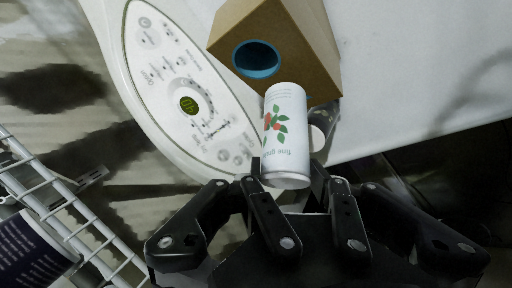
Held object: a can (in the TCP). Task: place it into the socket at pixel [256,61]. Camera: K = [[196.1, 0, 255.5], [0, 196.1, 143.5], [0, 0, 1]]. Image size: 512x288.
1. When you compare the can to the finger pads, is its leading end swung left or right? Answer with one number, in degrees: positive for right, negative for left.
3
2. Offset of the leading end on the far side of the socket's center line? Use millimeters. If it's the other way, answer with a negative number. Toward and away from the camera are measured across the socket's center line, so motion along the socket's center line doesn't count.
19.9
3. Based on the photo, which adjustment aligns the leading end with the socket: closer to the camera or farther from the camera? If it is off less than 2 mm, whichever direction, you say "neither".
Closer
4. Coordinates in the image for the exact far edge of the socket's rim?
(256, 77)
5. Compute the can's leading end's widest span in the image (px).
40
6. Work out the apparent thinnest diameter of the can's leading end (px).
26
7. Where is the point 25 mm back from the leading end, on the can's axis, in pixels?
(284, 116)
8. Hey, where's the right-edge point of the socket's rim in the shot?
(278, 62)
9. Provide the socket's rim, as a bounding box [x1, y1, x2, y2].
[234, 42, 278, 77]
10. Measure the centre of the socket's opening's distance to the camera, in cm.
21.0 cm
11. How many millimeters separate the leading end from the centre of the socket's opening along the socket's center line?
23.3 mm
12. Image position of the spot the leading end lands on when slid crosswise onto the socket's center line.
(254, 79)
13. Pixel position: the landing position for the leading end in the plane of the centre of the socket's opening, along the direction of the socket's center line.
(285, 77)
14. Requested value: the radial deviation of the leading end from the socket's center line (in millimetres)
37.1
